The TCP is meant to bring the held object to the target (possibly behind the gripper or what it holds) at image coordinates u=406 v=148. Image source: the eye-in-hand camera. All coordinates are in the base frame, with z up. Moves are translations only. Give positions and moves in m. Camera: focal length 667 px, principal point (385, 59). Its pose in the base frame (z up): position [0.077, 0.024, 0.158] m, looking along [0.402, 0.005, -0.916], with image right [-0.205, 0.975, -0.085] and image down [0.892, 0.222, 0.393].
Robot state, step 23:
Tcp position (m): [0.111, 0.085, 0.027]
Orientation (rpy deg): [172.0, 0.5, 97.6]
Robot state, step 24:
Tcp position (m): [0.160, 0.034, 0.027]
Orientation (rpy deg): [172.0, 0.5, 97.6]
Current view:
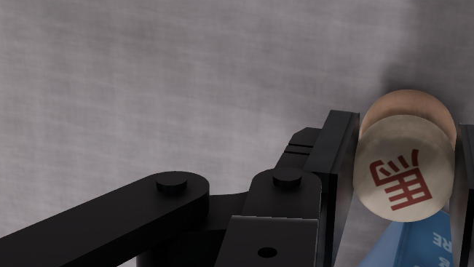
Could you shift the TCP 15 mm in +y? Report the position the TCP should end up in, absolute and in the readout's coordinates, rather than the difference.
[0.160, 0.049, 0.027]
